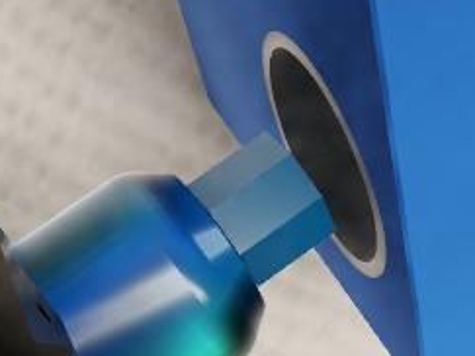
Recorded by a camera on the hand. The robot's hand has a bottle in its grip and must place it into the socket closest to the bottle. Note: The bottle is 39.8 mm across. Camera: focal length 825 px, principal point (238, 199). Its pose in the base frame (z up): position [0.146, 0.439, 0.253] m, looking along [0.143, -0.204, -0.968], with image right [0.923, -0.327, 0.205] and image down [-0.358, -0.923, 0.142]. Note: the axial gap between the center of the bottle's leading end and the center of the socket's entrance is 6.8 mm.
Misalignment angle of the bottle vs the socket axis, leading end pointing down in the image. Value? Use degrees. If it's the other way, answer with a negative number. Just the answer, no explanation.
-11
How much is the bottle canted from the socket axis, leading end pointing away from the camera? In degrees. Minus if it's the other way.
1
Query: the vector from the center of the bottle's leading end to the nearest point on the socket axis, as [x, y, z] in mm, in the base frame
[-0.1, 2.2, -4.1]
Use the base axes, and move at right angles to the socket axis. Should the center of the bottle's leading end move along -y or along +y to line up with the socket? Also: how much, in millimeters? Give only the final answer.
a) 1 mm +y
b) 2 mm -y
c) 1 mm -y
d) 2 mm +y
d
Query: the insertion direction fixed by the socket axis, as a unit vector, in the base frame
[1.00, 0.05, 0.00]
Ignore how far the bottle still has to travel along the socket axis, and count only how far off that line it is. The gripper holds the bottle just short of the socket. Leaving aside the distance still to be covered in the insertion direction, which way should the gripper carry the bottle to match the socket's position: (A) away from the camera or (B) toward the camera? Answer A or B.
A
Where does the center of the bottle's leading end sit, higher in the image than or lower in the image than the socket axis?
Lower
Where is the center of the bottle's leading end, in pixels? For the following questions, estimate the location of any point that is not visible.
(297, 184)
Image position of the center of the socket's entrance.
(319, 156)
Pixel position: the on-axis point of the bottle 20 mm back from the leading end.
(208, 247)
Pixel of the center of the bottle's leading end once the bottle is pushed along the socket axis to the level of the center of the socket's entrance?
(330, 169)
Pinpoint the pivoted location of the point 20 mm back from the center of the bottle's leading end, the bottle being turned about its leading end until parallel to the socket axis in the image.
(197, 228)
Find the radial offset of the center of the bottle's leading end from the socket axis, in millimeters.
5
